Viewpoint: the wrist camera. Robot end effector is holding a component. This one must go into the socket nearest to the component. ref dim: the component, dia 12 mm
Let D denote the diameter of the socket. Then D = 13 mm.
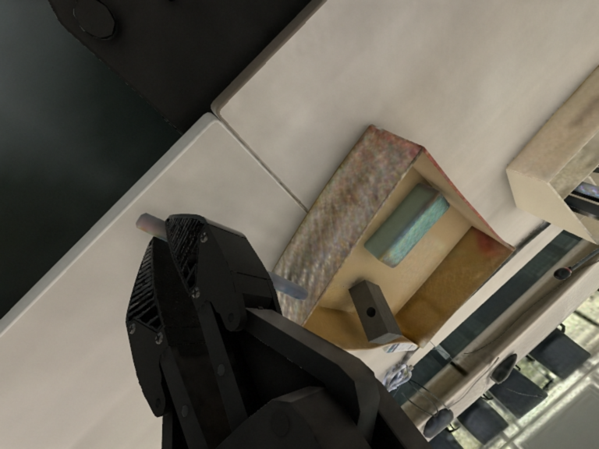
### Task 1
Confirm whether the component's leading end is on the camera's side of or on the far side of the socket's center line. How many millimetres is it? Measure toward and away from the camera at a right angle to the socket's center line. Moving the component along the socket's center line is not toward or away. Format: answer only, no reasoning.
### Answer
9.1 mm to the camera's side
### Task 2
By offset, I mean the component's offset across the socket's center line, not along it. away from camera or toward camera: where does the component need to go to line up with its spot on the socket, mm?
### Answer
away from camera, 9.1 mm
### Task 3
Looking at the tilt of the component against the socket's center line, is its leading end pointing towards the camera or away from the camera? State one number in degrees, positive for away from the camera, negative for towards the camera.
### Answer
-4
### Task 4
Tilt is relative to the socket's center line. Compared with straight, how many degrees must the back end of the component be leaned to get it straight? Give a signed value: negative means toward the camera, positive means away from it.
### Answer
-4°
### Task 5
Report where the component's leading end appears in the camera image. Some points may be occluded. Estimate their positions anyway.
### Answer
(304, 295)
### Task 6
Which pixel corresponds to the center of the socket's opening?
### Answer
(371, 312)
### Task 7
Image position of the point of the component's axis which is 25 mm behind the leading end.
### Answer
(285, 286)
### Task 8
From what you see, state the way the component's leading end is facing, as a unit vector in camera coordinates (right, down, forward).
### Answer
[0.68, 0.46, 0.57]
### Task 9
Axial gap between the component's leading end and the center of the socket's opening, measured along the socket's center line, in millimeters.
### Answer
Hard to tell at this size: probably 117 to 154 mm. A closer look would help.
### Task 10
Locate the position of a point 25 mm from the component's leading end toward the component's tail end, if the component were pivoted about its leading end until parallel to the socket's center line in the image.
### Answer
(285, 289)
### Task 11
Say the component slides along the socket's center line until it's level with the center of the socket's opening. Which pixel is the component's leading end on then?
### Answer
(377, 315)
